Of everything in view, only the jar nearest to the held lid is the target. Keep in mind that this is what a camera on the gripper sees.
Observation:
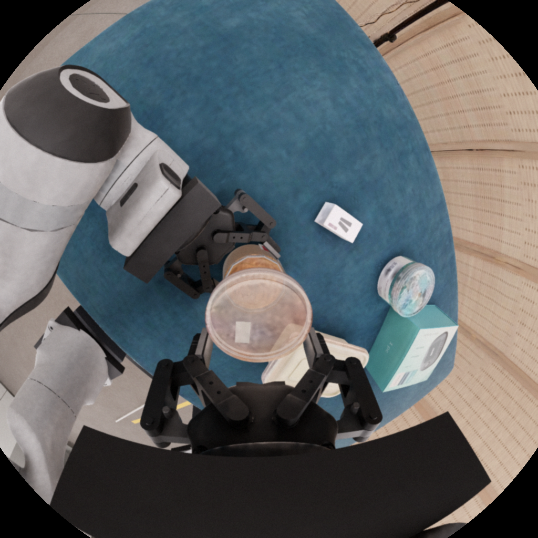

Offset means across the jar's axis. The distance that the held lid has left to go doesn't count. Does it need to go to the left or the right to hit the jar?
right
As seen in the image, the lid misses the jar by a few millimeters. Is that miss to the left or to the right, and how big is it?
To the left, 4.8 mm
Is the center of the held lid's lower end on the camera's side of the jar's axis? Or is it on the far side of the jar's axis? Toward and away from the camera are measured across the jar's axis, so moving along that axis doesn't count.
Camera's side
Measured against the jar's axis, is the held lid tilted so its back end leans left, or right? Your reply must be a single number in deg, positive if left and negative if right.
+6
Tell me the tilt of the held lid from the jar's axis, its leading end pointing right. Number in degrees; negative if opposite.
+6
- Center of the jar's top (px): (255, 285)
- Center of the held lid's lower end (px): (258, 316)
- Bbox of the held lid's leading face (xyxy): [207, 267, 309, 354]
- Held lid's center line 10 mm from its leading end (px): (259, 322)
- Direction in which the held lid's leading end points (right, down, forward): [-0.06, -0.35, 0.93]
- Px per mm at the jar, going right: 0.8
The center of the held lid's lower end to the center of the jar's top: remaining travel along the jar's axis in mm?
Can't tell exactly from this far: about 80 to 109 mm. A closer look would settle it.
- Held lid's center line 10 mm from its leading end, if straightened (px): (260, 322)
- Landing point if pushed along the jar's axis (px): (248, 273)
